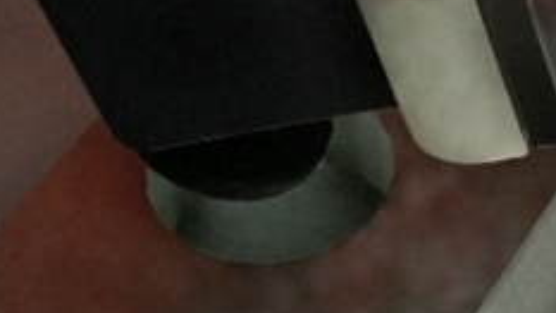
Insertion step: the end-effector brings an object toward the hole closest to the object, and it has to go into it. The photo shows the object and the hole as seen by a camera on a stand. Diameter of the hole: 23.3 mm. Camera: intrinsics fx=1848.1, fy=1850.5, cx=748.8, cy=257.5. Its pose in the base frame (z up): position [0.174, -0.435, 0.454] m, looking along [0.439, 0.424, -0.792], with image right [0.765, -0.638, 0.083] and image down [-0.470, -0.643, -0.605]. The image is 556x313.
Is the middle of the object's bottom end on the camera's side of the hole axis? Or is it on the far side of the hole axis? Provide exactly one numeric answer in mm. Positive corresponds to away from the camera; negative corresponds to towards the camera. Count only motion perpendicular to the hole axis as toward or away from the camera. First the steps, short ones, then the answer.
Bottom at (224, 125), hole at (271, 167)
Gap along the axis ≈ 3.8 mm
Pushed straight in, it lands at (229, 151)
Its miss has a component of 23.6 px away from the camera
Scale that way ≈ 7.81 px/mm
Offset = 23.6 / 7.81 = 3.0 mm
Answer: 3.0
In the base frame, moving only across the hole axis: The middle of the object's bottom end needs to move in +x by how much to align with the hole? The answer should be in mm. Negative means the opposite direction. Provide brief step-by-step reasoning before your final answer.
Move right ≈ 3.6 mm, along [0.93, -0.38, 0.00]
Move away from the camera ≈ -3.0 mm, along [0.38, 0.93, 0.00]
x: 3.6 × 0.93 + -3.0 × 0.38 = 2.2 mm
Answer: 2.2
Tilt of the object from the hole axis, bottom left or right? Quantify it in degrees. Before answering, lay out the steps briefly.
Bottom at (224, 125)
10 mm back along its center line: (245, 53)
If it were straight, that would be at (208, 52)
The difference has a component of 36.2 px right
At about 11.26 px/mm, that's 36.2 / 11.26 = 3.2 mm
Its rear end leans asin(3.2 / 10) = 19° that way, so its bottom points left
Answer: Left, 19°
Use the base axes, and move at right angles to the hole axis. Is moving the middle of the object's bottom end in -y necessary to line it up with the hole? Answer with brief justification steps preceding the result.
Move right ≈ 3.6 mm, along [0.93, -0.38, 0.00]
Move away from the camera ≈ -3.0 mm, along [0.38, 0.93, 0.00]
y: 3.6 × -0.38 + -3.0 × 0.93 = -4.2 mm
Answer: Yes
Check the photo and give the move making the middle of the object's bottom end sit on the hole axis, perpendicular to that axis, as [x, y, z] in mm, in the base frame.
[2.2, -4.1, 0.0]
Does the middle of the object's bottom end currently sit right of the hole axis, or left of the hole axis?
Left
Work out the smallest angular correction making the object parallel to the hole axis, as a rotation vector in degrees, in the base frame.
[-9, -17, 0]
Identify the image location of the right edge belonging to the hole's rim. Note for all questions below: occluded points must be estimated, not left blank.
(392, 146)
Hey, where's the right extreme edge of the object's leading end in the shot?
(326, 129)
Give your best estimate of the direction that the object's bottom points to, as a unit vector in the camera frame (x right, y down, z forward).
[-0.39, 0.61, 0.69]
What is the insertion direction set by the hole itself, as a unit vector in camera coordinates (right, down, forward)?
[-0.08, 0.60, 0.79]
